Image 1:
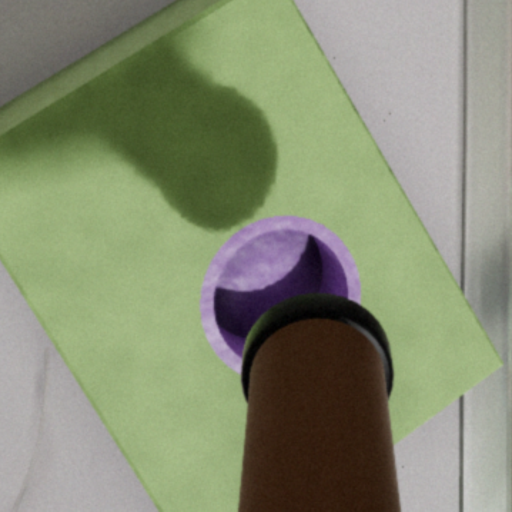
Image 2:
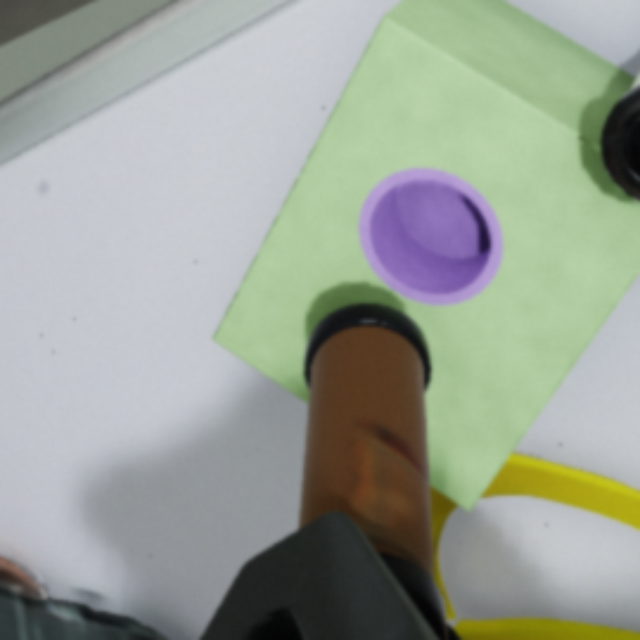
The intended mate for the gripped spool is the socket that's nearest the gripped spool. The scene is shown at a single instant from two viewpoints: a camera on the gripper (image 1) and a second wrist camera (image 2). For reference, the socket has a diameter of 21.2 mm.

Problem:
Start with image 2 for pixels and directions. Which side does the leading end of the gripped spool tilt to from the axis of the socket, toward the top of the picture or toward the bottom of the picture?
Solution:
Up
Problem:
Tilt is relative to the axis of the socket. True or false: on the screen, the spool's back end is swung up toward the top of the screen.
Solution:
False
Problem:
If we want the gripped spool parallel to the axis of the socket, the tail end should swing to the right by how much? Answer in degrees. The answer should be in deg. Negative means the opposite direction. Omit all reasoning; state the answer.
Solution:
-19
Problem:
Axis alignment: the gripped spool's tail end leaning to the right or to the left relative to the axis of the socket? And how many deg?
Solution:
19° right
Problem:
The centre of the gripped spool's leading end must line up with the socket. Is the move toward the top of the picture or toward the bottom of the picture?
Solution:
Up
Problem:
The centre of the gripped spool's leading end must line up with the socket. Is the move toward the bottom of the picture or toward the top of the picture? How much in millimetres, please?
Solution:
4 mm up
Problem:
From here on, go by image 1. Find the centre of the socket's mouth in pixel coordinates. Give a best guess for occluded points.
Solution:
[281, 299]
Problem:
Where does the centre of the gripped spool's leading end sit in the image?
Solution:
[316, 358]
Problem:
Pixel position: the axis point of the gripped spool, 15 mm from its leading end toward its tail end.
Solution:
[319, 432]
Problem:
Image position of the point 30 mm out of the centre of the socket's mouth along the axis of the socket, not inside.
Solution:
[335, 362]
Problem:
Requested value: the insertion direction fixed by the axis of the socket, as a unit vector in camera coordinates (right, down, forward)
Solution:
[-0.24, 0.01, 0.97]
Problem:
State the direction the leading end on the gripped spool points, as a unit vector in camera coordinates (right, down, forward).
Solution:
[0.00, -0.23, 0.97]
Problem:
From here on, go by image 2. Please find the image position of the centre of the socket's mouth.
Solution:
[429, 237]
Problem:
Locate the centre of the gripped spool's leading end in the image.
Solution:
[367, 354]
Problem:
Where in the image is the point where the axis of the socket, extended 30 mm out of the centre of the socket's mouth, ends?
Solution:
[374, 317]
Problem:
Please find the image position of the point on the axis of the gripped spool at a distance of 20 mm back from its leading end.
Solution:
[368, 439]
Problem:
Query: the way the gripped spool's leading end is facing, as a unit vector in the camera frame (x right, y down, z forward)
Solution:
[0.04, -0.38, 0.92]
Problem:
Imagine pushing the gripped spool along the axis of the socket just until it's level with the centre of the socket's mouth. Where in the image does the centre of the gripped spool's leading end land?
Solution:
[429, 259]
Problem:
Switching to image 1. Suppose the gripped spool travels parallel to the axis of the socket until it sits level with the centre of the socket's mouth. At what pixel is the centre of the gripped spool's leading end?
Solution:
[259, 287]
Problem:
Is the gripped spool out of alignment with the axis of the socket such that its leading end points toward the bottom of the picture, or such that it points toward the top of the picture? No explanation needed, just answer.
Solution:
Up
